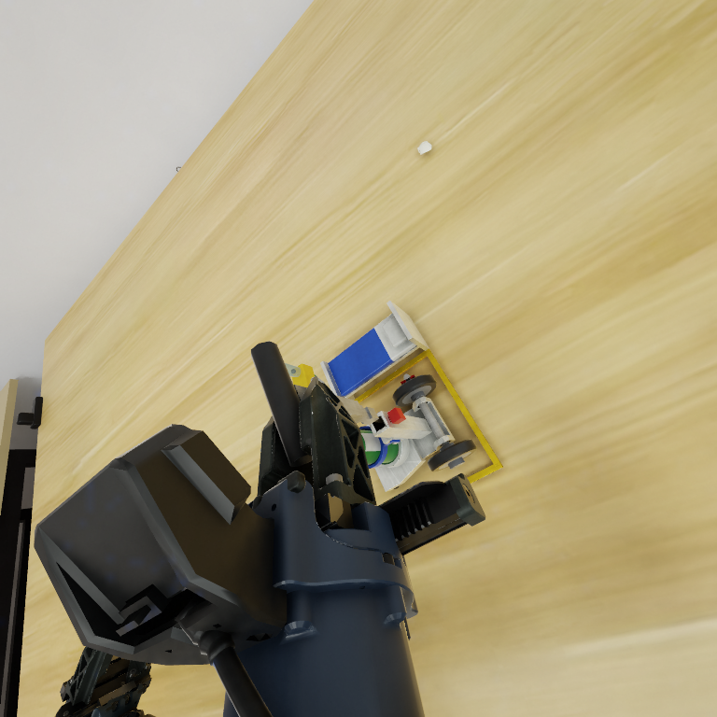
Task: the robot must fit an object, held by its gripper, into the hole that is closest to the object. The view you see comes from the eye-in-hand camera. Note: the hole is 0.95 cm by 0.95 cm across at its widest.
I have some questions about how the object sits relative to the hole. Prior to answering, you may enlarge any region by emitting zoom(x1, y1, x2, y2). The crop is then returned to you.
zoom(320, 370, 420, 470)
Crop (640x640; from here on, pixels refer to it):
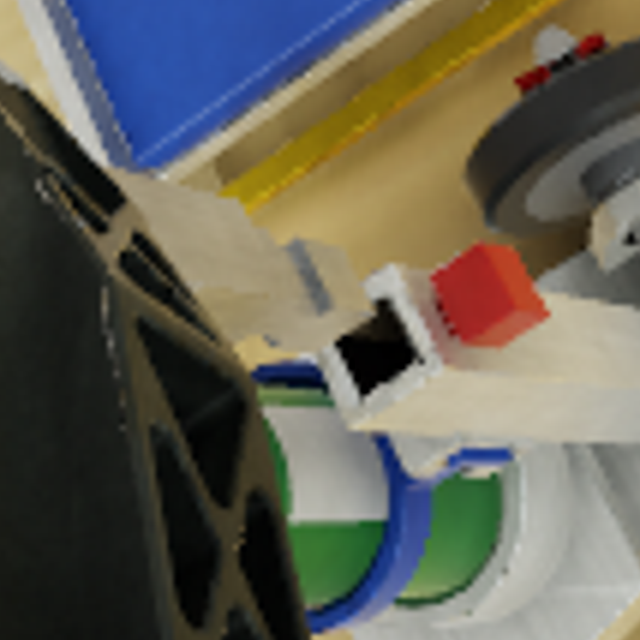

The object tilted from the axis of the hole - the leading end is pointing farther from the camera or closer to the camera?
farther

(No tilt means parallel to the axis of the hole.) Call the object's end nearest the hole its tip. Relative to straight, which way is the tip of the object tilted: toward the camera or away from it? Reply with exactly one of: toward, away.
away

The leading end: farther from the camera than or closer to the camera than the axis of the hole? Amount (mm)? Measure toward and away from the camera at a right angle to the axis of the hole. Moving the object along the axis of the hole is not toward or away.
5.4 mm closer

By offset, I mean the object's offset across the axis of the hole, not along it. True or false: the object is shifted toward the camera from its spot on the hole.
True

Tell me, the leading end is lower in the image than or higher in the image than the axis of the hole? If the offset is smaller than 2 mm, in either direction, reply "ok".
higher
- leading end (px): (341, 303)
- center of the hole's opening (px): (368, 346)
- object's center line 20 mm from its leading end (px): (263, 288)
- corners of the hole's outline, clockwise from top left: (319, 331), (382, 287), (419, 361), (354, 404)
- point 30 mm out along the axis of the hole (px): (237, 330)
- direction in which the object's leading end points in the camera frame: [0.45, 0.23, 0.86]
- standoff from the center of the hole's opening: 17.3 mm
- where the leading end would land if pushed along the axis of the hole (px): (411, 313)
